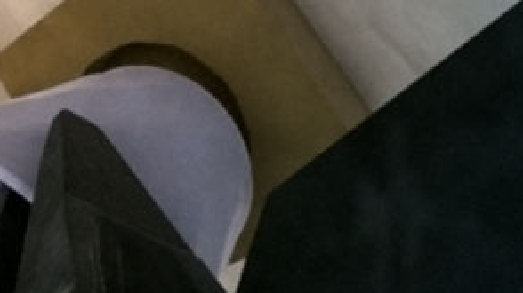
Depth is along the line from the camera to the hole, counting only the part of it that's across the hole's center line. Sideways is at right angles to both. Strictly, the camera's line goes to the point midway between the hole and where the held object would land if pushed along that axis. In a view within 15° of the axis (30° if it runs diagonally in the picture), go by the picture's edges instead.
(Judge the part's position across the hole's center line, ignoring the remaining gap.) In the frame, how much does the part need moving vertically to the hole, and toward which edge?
7.0 mm, toward the top edge
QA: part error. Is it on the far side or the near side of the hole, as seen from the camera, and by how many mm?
Near side, 3.5 mm
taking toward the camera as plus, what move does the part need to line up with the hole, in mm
-3.5 mm
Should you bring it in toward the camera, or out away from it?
Out away from it
